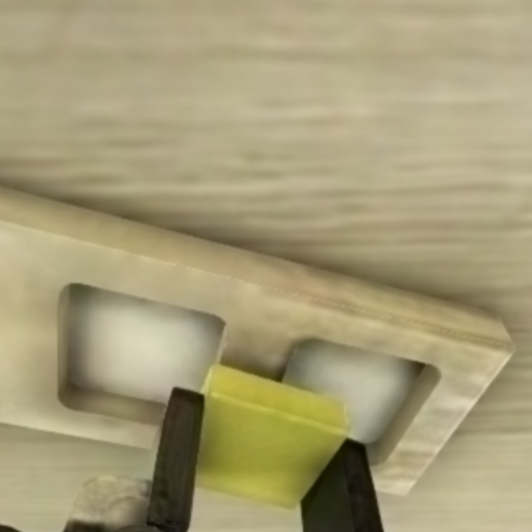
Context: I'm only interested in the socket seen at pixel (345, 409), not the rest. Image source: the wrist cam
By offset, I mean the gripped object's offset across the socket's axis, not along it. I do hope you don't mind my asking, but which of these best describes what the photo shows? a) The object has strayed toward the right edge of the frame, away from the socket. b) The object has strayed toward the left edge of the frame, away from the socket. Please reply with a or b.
b
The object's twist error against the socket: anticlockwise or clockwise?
The twist error is clockwise.
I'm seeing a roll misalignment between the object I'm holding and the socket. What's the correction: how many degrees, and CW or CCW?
6° CCW
